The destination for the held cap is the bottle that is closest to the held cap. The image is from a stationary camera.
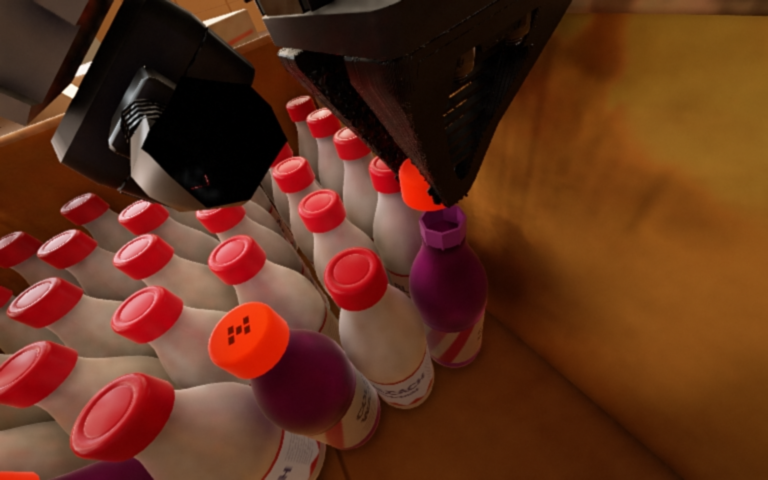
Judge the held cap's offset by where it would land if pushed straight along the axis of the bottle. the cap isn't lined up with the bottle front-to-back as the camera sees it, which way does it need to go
forward, toward the camera
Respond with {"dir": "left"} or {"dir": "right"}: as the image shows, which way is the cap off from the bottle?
{"dir": "left"}
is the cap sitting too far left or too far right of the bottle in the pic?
too far left
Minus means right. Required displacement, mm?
-4 mm
